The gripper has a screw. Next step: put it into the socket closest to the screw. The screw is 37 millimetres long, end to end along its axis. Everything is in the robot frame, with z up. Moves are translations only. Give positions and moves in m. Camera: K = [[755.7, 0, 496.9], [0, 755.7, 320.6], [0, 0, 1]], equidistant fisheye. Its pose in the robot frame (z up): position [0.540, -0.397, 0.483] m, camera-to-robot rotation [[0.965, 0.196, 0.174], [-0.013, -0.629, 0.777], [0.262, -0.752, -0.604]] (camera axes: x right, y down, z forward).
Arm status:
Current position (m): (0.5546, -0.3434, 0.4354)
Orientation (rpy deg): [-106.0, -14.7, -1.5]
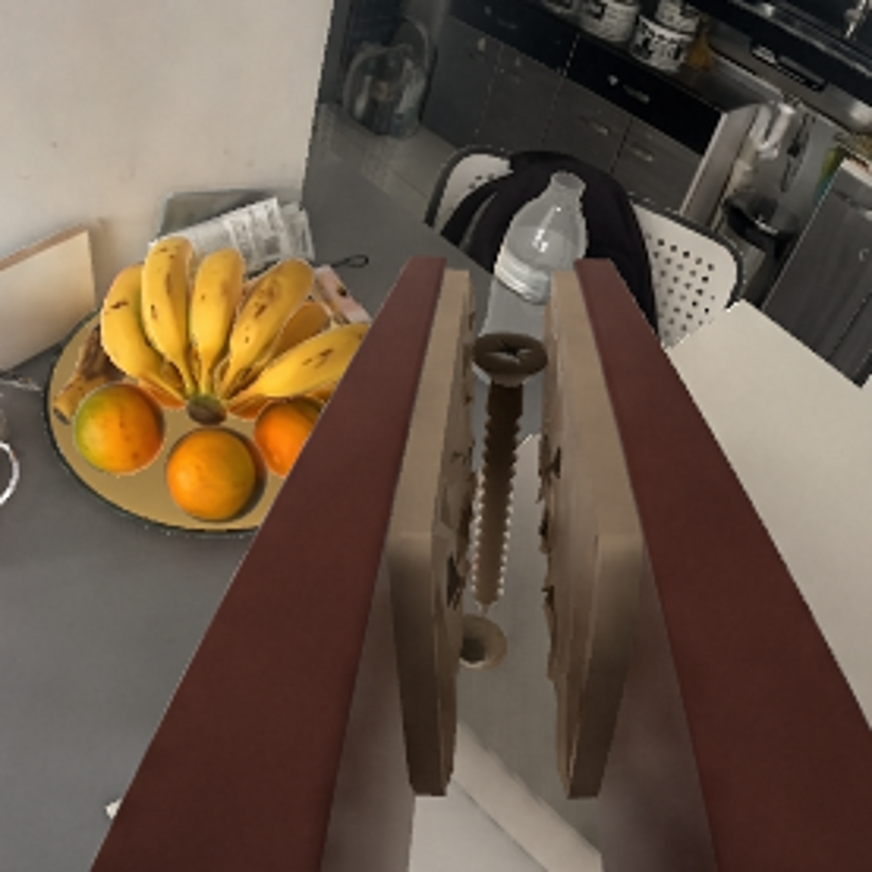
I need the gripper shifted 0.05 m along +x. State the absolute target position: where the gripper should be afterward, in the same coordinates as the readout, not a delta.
(0.6046, -0.3434, 0.4354)
